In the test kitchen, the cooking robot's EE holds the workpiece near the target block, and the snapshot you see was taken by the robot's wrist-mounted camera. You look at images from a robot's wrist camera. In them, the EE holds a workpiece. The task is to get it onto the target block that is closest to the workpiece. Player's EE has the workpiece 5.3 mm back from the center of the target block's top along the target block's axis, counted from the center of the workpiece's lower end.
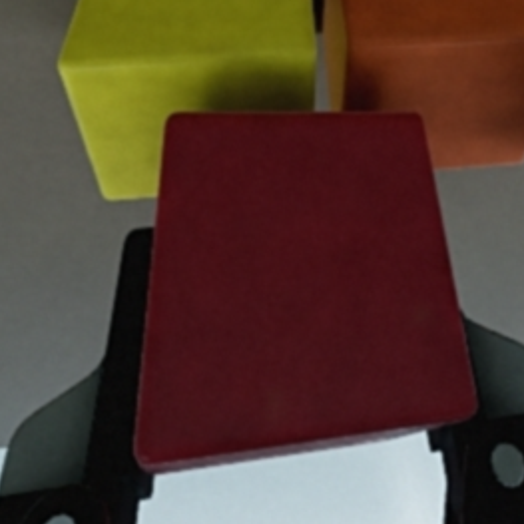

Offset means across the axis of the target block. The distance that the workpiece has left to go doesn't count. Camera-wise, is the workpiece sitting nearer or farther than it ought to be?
farther

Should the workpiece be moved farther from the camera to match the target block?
No

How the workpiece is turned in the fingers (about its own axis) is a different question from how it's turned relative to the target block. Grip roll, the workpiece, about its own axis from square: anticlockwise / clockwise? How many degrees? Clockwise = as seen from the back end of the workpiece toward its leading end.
clockwise, 10°

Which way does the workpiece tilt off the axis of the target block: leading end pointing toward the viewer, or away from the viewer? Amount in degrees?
toward, 11°

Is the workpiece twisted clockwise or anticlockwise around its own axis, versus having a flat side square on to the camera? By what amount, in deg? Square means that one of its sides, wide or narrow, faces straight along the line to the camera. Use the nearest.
clockwise, 9°

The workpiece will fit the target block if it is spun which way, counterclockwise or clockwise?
counterclockwise

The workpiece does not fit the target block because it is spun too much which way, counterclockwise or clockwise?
clockwise
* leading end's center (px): (283, 159)
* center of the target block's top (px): (200, 135)
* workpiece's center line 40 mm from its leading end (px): (290, 380)
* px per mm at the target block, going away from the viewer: 2.7
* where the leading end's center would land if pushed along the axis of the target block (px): (282, 138)
